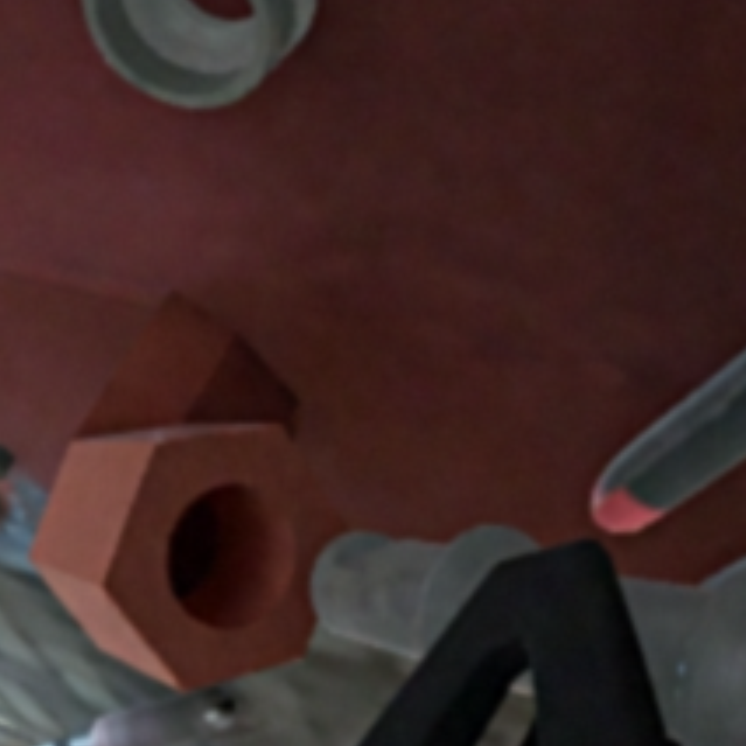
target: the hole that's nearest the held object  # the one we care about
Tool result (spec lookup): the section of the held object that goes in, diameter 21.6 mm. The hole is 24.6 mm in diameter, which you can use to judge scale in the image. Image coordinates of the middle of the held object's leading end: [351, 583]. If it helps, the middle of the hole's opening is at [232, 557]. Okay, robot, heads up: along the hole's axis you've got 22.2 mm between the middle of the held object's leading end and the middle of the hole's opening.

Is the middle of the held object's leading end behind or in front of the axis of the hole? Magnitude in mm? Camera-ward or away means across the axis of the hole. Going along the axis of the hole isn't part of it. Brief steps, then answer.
Leading end at [351, 583], hole at [232, 557]
Gap along the axis ≈ 22.2 mm
Pushed straight in, it lands at [279, 566]
Its miss has a component of 48.0 px away from the viewer
Scale that way ≈ 5.06 px/mm
Offset = 48.0 / 5.06 = 9.5 mm
Answer: 9.5 mm behind
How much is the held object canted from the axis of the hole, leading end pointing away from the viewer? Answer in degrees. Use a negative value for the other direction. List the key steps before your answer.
If it were straight, the held object would be seen about 35° from end-on
It's seen about 36° from end-on
Its tail end leans 36 - 35 = 1° away from the viewer, so its leading end points toward the viewer
Answer: -1
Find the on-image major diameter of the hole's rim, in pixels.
147
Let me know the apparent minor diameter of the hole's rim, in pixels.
127
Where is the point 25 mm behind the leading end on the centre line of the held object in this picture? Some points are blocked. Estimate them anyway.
[456, 607]
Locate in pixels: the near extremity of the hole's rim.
[168, 542]
